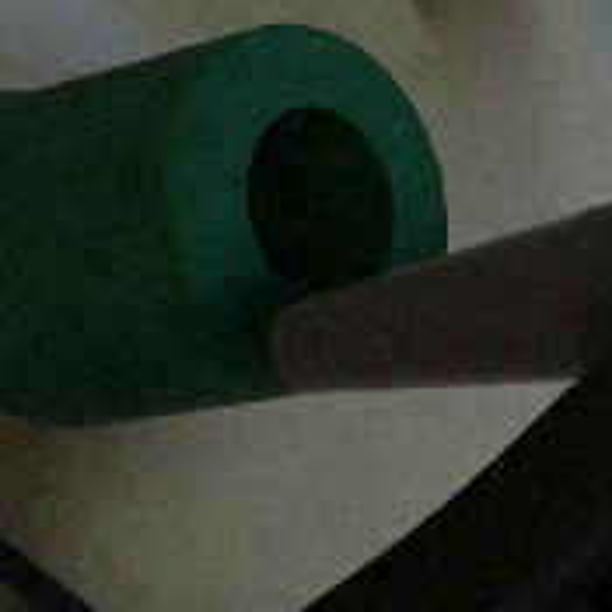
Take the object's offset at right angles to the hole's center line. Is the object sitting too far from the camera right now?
No
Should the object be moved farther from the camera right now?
Yes
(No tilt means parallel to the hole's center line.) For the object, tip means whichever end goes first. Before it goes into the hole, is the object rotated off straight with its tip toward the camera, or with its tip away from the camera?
It's rotated with its tip away from the camera.
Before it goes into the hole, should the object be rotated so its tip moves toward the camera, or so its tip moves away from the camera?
It should be rotated so its tip moves toward the camera.
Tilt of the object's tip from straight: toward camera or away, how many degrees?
Away, 3°
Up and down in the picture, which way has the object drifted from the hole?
Down
